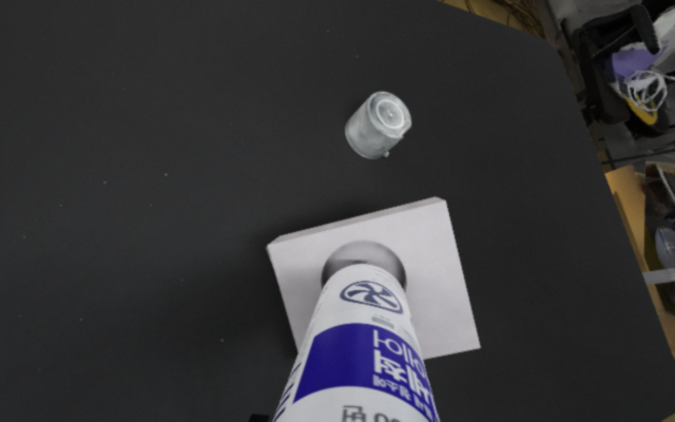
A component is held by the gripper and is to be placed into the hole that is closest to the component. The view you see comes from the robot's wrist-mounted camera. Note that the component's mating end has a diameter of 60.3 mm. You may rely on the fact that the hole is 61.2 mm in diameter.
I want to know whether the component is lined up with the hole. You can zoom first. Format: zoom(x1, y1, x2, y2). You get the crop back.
zoom(200, 112, 510, 422)
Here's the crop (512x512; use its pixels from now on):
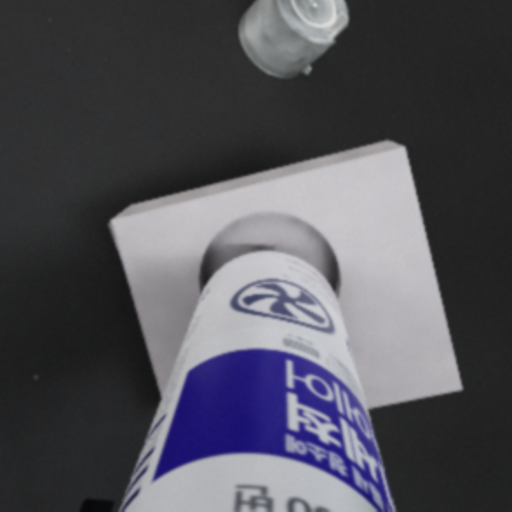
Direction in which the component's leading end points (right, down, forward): [0.09, -0.13, 0.99]
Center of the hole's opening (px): (269, 281)

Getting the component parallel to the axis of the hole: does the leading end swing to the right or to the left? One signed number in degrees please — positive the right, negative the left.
0
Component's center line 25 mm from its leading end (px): (267, 340)

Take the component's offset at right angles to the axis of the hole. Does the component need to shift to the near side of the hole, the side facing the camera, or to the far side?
near
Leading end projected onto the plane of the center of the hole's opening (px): (268, 312)
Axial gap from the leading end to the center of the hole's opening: 0.4 cm
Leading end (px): (268, 315)
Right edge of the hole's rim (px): (340, 284)
